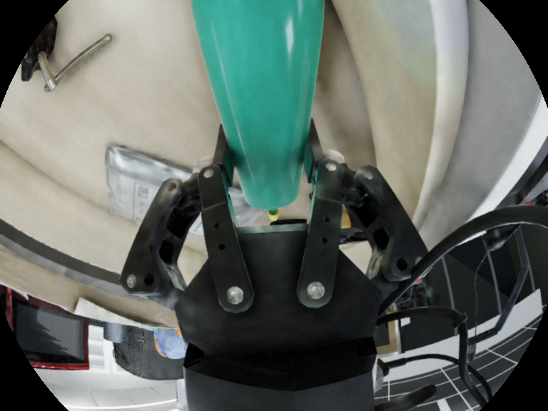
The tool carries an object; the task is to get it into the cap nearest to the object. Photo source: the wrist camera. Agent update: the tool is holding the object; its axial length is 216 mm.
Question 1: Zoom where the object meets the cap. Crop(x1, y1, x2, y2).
crop(230, 150, 330, 250)
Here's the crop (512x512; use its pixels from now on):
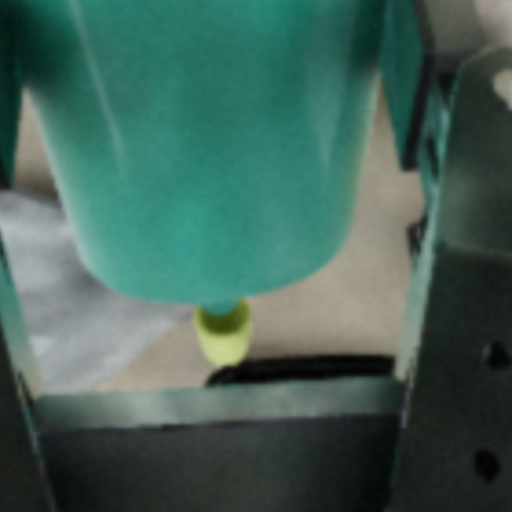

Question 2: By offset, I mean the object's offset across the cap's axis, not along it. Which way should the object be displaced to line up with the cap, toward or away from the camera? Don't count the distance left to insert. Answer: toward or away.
away

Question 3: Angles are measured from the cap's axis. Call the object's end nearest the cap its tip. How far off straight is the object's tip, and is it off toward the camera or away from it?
6.0°, away from the camera
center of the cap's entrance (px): (222, 313)
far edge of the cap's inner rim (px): (220, 293)
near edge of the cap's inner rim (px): (224, 334)
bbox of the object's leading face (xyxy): [195, 274, 240, 315]
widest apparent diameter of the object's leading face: 45 px
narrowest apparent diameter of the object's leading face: 40 px
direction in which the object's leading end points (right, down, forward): [0.02, 0.43, 0.90]
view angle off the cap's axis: 30.0°
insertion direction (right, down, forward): [0.05, 0.52, 0.85]
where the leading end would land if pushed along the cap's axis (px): (222, 331)
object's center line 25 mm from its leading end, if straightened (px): (210, 219)
